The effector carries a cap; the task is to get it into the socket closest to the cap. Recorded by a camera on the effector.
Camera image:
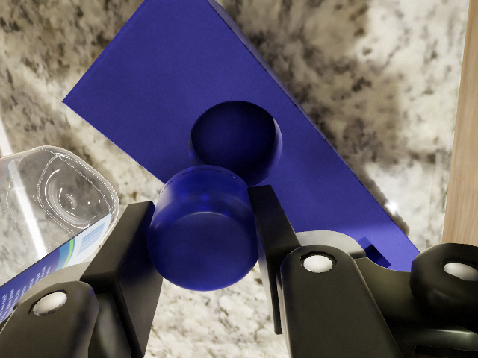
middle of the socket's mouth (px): [235, 148]
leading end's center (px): [206, 209]
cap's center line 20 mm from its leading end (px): [205, 246]
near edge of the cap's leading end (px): [203, 164]
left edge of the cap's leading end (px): [157, 211]
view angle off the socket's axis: 21 deg
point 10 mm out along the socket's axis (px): [237, 160]
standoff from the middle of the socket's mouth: 0.0126 m
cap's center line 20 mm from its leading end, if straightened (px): [204, 250]
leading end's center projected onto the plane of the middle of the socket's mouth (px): [207, 190]
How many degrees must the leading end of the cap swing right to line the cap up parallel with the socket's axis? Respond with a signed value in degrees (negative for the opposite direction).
1
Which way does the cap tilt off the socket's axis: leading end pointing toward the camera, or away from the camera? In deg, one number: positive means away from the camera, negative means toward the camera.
4
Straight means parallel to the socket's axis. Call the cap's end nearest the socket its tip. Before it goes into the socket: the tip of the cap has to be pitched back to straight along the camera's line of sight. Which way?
Toward the lens
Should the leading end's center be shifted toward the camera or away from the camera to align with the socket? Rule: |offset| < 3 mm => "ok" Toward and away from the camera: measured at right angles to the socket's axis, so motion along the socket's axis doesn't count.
toward
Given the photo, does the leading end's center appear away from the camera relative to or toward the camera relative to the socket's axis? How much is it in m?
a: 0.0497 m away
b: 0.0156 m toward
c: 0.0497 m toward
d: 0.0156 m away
d
